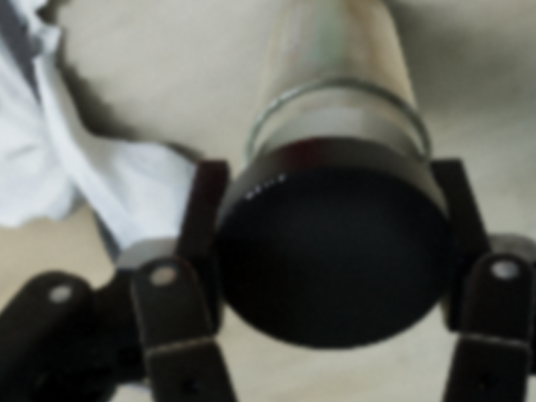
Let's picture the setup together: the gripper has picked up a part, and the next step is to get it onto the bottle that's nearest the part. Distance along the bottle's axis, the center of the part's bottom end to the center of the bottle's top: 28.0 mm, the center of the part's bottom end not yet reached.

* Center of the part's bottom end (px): [333, 235]
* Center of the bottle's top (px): [338, 186]
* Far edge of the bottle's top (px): [339, 254]
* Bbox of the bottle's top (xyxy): [249, 107, 426, 254]
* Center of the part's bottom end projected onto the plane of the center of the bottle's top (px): [331, 166]
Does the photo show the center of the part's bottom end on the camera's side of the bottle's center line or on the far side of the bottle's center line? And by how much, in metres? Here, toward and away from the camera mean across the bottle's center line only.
Camera's side, 0.0060 m
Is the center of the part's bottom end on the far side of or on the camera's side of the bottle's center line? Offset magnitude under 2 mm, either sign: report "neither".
Camera's side
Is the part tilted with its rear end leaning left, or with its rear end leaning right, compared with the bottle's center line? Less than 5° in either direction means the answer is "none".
none
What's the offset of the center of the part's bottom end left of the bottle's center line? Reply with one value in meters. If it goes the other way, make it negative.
0.0015
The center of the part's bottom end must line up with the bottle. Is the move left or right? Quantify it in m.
Right, 0.0015 m
